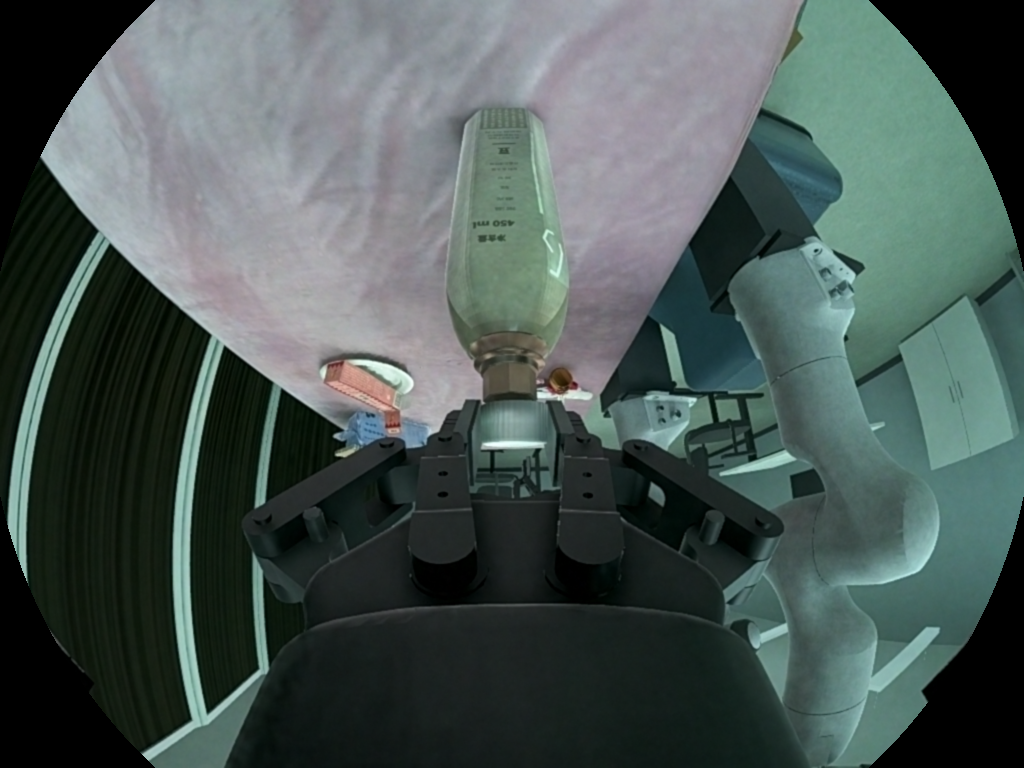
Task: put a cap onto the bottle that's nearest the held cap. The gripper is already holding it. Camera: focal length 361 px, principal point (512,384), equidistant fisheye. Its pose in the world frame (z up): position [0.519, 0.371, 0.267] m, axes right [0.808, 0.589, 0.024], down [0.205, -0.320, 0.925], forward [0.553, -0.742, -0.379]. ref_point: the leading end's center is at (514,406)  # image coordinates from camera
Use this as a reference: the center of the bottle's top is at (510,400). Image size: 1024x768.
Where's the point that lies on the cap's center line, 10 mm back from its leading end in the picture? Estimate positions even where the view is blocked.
(514,429)

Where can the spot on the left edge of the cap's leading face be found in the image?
(480,406)

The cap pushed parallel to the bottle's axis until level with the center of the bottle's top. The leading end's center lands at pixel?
(514,400)

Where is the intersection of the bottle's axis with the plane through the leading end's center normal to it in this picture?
(510,406)

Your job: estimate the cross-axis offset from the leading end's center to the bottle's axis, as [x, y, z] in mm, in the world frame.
[-1.2, -1.2, 0.0]

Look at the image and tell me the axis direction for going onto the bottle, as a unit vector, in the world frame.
[0.00, 0.00, -1.00]

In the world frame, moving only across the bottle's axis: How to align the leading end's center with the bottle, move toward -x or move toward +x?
-x

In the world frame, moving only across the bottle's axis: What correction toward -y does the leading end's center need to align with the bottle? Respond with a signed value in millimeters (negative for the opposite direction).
1.2

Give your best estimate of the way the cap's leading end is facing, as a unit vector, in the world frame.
[-0.08, 0.13, -0.99]

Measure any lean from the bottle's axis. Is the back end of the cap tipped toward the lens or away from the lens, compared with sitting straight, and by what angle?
Away from the lens, 9°
